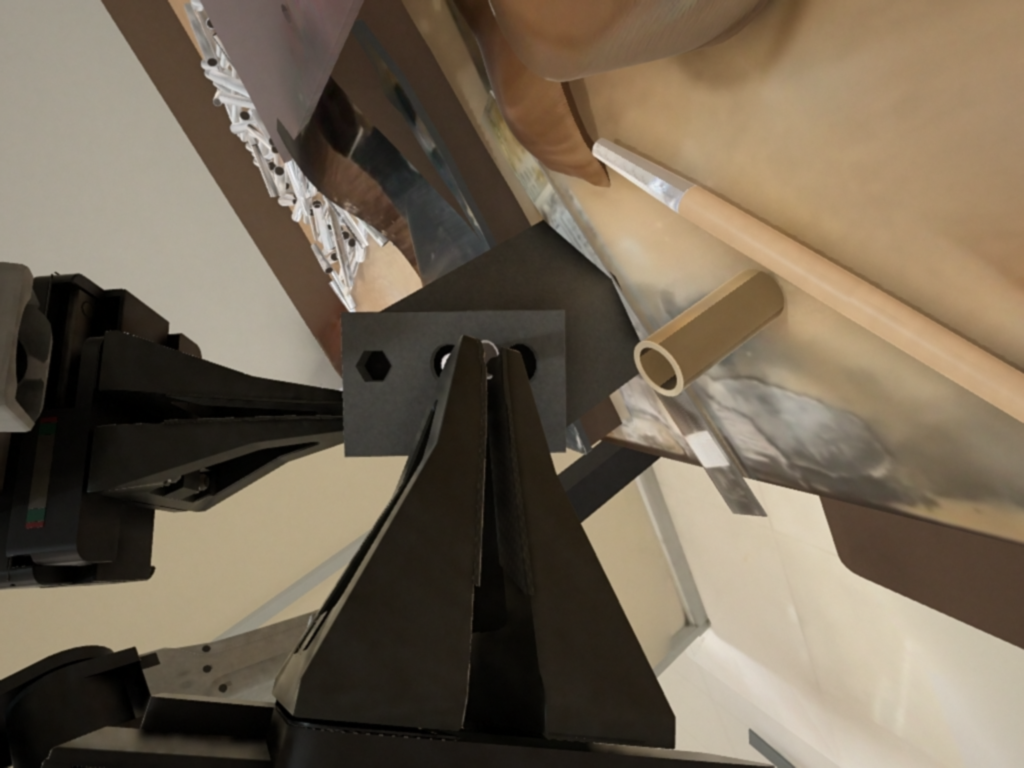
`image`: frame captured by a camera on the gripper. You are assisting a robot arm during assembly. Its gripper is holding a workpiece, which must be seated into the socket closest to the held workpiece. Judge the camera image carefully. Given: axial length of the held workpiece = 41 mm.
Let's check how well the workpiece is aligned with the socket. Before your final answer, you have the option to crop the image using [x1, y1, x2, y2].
[410, 310, 510, 410]
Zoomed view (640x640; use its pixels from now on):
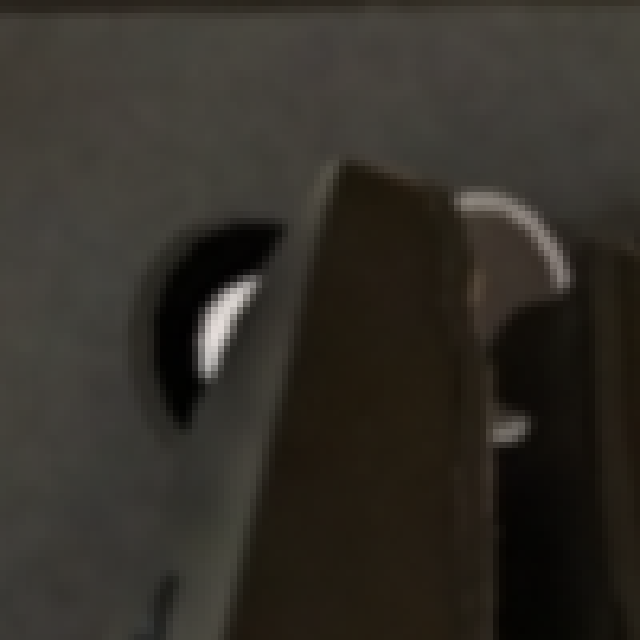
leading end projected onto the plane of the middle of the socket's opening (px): (253, 354)
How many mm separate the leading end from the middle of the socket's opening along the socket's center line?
Unclear from nearly end-on: about 0 to 6 mm. A look from the side would help.
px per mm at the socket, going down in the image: 22.0
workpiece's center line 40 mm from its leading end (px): (482, 318)
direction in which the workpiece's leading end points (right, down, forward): [-0.30, 0.00, 0.95]
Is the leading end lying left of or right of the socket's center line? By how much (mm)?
0 mm
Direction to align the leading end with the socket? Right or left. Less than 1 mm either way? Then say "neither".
neither
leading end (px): (251, 354)
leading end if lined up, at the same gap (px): (242, 352)
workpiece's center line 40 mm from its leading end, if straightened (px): (180, 366)
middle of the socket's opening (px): (244, 351)
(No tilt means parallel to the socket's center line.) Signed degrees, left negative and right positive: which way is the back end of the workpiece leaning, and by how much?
+15°
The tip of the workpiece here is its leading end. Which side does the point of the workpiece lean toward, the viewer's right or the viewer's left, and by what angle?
The viewer's left, 15°
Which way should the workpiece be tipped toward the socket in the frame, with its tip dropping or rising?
rising
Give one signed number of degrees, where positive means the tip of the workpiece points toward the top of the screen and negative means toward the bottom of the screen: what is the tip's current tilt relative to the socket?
-2
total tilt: 15°
